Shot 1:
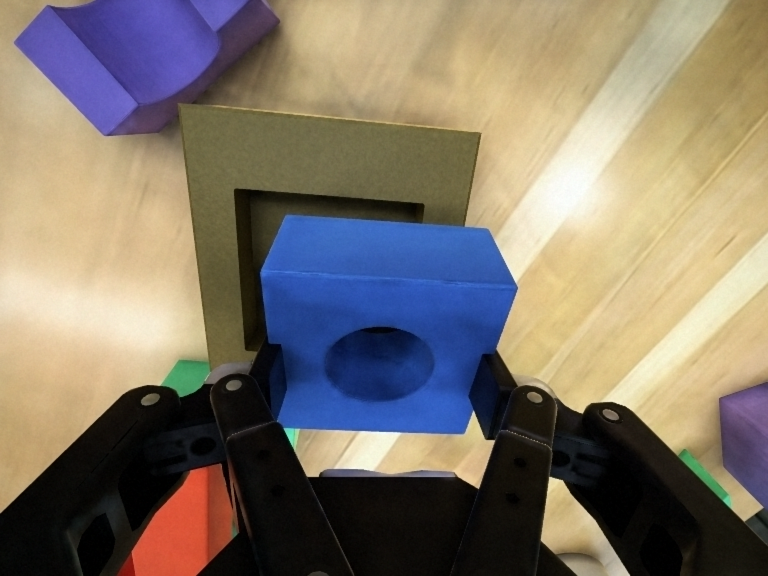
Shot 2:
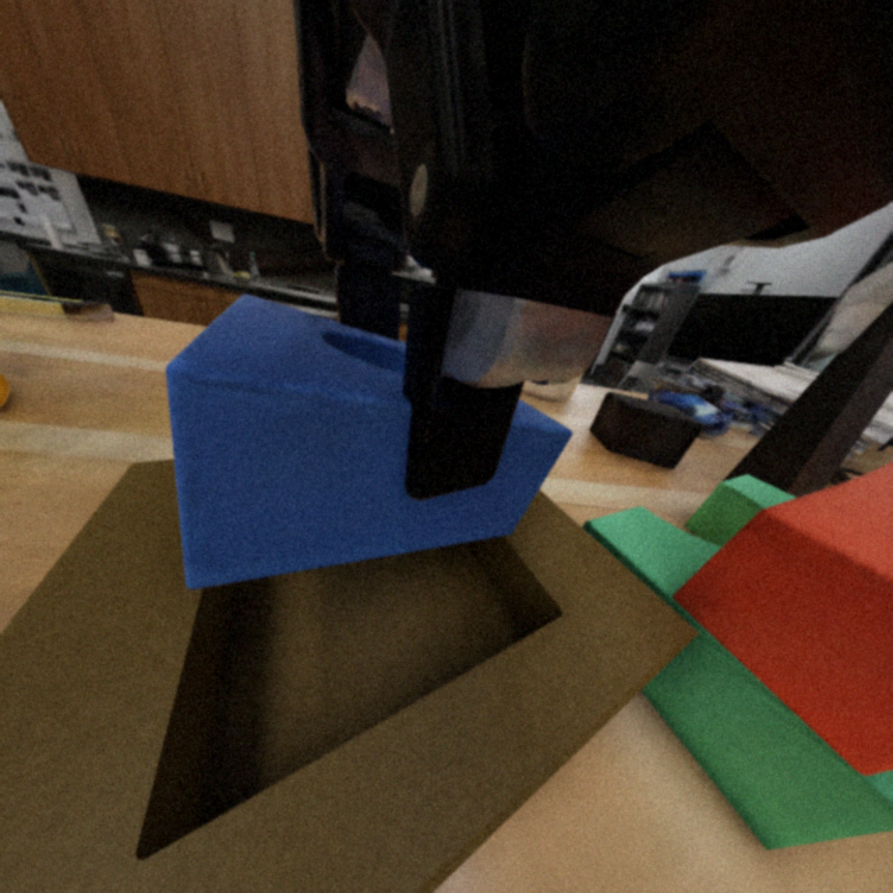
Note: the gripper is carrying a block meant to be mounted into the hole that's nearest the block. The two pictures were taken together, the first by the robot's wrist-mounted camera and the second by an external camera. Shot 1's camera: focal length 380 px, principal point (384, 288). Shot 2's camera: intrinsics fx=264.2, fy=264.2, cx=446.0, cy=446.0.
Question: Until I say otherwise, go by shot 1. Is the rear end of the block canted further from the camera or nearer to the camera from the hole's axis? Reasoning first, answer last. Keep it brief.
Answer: If it were straight, the block would be seen about 27° from end-on
It's seen about 39° from end-on
Its rear end leans 39 - 27 = 12° further from the camera, so its leading end points nearer to the camera
Answer: further
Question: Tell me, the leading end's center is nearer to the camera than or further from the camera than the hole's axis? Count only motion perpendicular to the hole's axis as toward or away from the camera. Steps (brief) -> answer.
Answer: Shot 1: leading end at (380, 301), hole at (328, 282)
Shot 2: leading end at (366, 465), hole at (374, 538)
Let g be the gap along the axis, d the offset away from shot 1's camera, and s the offset to the right in shot 1
s ≈ 23.0 mm
In shot 1 it looks 2.8 mm out along the axis: 0.42 g + 0.9 d - 0.15 s = 2.8
In shot 2 it looks 23.7 mm out along the axis: 0.64 g + 0.2 d + 0.74 s = 23.7
Solving: g = 9.7 mm, d = 2.4 mm
Answer: further
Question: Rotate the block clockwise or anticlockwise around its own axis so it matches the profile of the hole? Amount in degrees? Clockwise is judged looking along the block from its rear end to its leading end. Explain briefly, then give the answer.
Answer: Across its leading end, its midline runs from (290, 296) to (467, 305)
Matched to the hole, that would run from (290, 295) to (467, 306)
So it's rolled about 1° anticlockwise
Answer: clockwise, 1 degree
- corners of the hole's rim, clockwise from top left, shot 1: (233, 187), (425, 203), (404, 359), (245, 351)
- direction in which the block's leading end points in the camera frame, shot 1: [-0.02, -0.60, 0.80]
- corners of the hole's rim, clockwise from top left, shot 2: (230, 480), (437, 453), (564, 614), (130, 869)
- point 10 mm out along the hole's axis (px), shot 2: (375, 513)
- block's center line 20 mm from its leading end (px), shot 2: (380, 412)
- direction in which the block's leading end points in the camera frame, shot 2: [-0.34, 0.85, 0.40]
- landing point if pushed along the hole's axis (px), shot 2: (366, 486)
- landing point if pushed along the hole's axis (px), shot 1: (379, 291)
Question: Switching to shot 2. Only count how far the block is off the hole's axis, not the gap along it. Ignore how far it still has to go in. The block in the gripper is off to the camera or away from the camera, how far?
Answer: Away from the camera, 23.0 mm.
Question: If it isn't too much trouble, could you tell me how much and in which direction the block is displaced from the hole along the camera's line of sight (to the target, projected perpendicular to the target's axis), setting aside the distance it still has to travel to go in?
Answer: 23.0 mm away from the camera
